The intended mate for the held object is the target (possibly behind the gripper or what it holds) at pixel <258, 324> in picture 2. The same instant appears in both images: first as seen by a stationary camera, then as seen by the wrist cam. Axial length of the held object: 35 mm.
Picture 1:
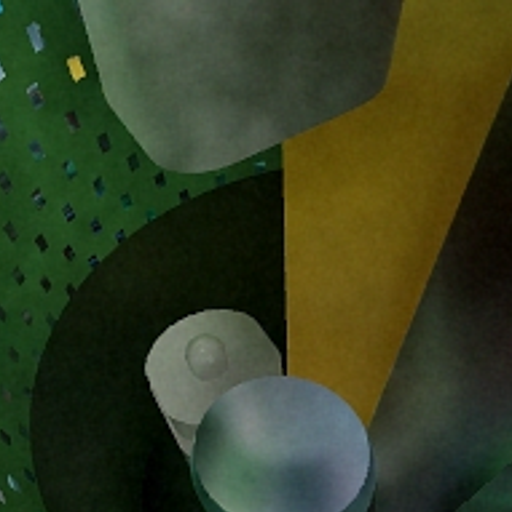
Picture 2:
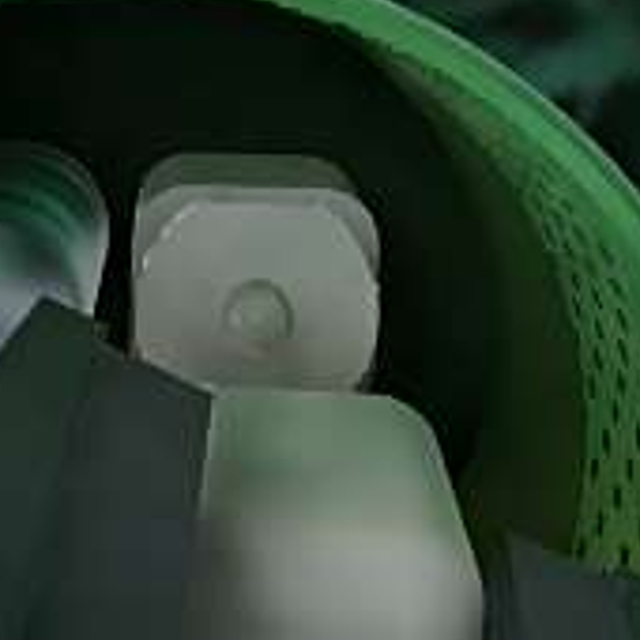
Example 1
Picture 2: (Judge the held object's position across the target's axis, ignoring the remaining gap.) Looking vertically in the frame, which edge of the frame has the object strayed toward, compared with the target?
The bottom edge
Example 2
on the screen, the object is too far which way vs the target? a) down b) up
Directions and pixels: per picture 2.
a
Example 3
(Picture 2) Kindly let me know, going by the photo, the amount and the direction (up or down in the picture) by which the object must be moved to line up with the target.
Up, 9.4 mm
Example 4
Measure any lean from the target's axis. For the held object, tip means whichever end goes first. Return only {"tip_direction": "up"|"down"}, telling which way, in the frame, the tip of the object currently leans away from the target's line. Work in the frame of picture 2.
{"tip_direction": "up"}
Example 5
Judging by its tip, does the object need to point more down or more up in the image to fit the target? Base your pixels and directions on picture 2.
down
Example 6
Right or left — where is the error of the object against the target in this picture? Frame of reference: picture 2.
Right
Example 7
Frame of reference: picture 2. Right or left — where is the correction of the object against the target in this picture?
Left
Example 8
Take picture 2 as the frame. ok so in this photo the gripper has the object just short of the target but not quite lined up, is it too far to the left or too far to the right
too far to the right
